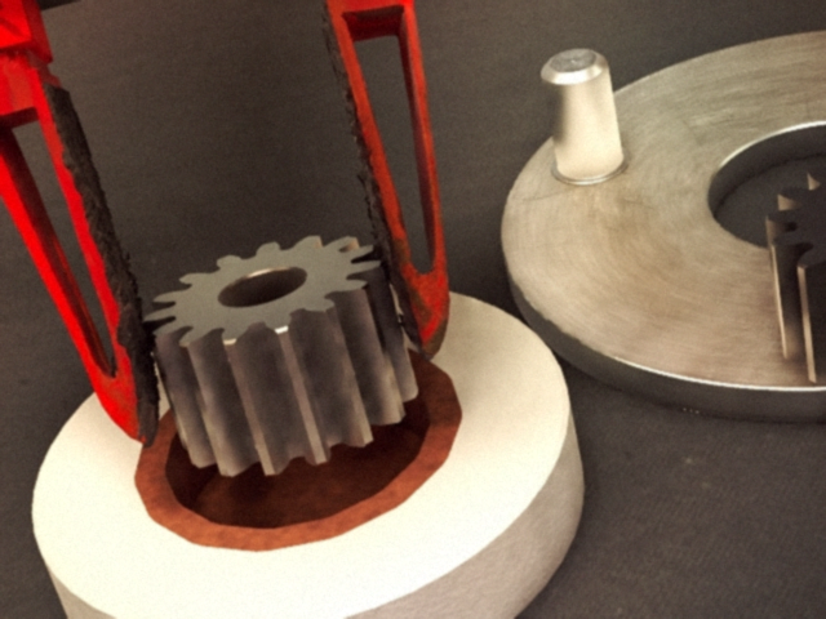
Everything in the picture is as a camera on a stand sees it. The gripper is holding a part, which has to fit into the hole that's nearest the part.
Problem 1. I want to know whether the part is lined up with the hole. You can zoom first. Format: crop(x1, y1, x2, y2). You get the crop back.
crop(10, 119, 510, 619)
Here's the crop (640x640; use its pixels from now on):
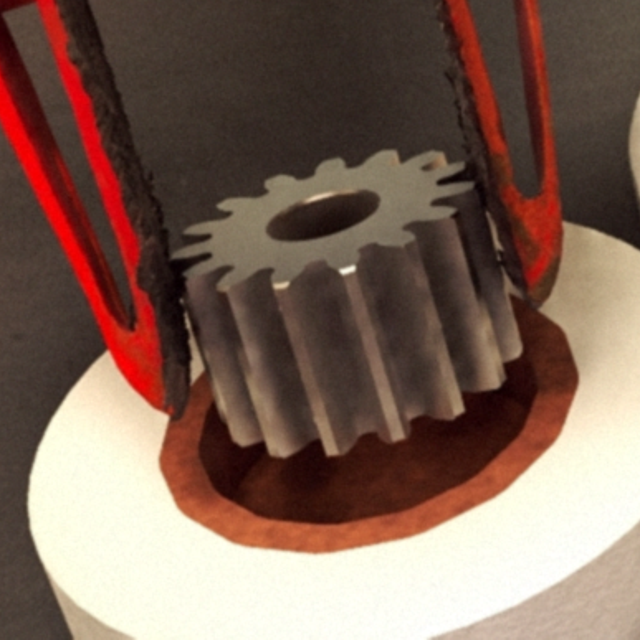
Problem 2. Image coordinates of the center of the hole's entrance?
[367, 408]
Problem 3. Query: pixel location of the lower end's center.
[372, 380]
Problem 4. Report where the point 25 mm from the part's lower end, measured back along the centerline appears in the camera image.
[323, 216]
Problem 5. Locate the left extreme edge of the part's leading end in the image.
[223, 425]
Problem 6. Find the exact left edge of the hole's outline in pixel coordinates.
[198, 458]
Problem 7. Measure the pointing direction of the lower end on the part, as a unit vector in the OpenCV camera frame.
[0.24, 0.89, 0.38]
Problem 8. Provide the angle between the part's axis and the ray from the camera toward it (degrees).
65°
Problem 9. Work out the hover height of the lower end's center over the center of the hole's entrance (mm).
5.0 mm
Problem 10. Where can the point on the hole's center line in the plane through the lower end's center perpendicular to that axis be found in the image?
[359, 379]
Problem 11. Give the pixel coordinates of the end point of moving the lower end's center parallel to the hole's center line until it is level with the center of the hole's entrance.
[381, 408]
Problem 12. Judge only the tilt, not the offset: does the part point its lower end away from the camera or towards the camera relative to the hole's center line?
towards
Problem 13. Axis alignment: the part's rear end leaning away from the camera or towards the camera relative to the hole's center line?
away
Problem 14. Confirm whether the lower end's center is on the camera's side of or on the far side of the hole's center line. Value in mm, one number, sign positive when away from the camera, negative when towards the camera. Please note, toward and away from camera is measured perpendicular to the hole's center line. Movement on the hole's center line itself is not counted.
-1.0
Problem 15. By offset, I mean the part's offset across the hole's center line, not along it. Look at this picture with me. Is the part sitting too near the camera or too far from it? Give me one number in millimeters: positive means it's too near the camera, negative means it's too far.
+1.0 mm
